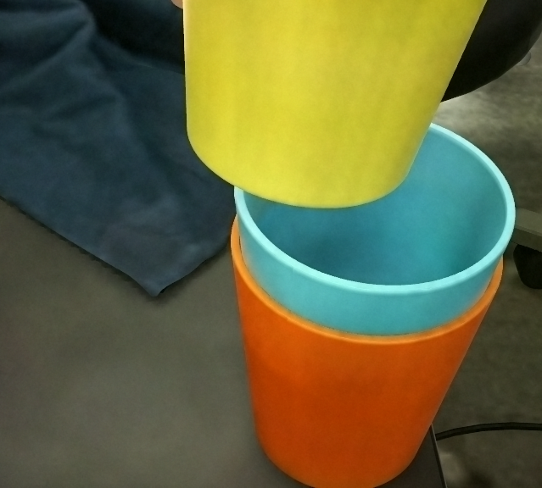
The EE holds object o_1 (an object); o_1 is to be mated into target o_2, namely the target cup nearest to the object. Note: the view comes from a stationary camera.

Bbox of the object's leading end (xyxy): [186, 87, 407, 211]
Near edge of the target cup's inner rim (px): [367, 283]
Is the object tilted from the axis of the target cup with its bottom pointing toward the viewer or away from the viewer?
Toward
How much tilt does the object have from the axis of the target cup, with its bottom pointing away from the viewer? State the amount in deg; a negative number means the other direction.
-6
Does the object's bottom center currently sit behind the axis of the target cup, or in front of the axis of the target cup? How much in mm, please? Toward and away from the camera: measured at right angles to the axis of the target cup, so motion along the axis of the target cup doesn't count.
In front, 23.9 mm
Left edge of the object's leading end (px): [188, 123]
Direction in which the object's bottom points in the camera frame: [-0.18, 0.79, 0.59]
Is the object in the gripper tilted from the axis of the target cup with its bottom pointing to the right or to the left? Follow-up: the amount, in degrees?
Left, 4°
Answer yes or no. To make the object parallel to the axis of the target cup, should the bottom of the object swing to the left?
No
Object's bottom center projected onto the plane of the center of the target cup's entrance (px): [289, 238]
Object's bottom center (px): [298, 145]
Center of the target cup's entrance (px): [375, 191]
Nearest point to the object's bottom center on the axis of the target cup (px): [390, 101]
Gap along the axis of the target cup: 31.0 mm
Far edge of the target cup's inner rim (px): [383, 113]
